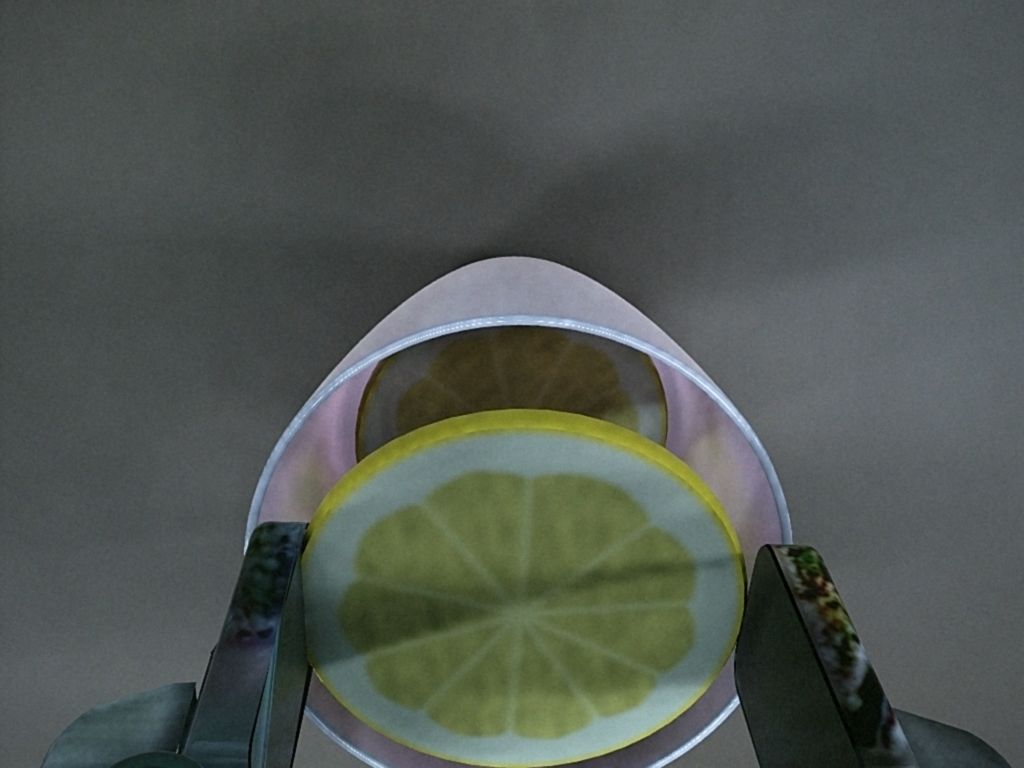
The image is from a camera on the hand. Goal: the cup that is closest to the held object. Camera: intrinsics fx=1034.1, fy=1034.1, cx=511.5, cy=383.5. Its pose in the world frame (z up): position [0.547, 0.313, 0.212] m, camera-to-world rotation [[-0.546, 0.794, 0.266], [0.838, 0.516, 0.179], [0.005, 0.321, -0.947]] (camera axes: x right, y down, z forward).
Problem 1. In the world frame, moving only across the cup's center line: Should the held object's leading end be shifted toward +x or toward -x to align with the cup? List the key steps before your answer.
Move to the right ≈ 0.0 mm, along [-0.57, 0.82, 0.00]
Move away from the viewer ≈ 1.4 mm, along [0.82, 0.57, 0.00]
x: 0.0 × -0.57 + 1.4 × 0.82 = 1.1 mm
Final answer: +x

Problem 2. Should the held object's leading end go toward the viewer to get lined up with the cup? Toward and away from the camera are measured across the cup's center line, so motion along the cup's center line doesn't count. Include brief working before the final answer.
Leading end at (519, 596), cup at (519, 580)
Gap along the axis ≈ 6.4 mm
Pushed straight in, it lands at (518, 571)
Its miss has a component of 9.2 px toward the viewer
Scale that way ≈ 6.55 px/mm
Offset = 9.2 / 6.55 = 1.4 mm
Final answer: no

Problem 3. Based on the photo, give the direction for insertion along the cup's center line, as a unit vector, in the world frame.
[0.00, 0.00, -1.00]

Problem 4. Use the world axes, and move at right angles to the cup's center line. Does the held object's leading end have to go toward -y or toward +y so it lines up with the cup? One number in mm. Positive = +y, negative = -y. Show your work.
Move to the right ≈ 0.0 mm, along [-0.57, 0.82, 0.00]
Move away from the viewer ≈ 1.4 mm, along [0.82, 0.57, 0.00]
y: 0.0 × 0.82 + 1.4 × 0.57 = 0.8 mm
Final answer: 0.8

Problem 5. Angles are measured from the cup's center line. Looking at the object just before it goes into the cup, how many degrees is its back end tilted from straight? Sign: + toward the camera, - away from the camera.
-11°

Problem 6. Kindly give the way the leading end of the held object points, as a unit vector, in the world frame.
[-0.16, -0.12, -0.98]
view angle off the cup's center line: 30 deg
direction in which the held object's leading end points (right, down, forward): [-0.01, -0.50, 0.87]
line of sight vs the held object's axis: 42 deg
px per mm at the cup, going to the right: 7.4
